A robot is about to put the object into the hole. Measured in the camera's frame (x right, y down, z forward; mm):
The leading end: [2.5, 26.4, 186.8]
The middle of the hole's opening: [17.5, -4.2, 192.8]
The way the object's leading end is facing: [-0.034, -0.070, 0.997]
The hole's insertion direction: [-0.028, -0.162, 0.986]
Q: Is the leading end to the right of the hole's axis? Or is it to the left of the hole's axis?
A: left
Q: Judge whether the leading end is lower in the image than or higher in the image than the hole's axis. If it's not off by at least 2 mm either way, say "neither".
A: lower
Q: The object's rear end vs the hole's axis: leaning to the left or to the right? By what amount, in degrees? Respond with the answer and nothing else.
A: 0°
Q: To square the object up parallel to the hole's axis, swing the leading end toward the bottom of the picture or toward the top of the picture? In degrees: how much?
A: up, 5°
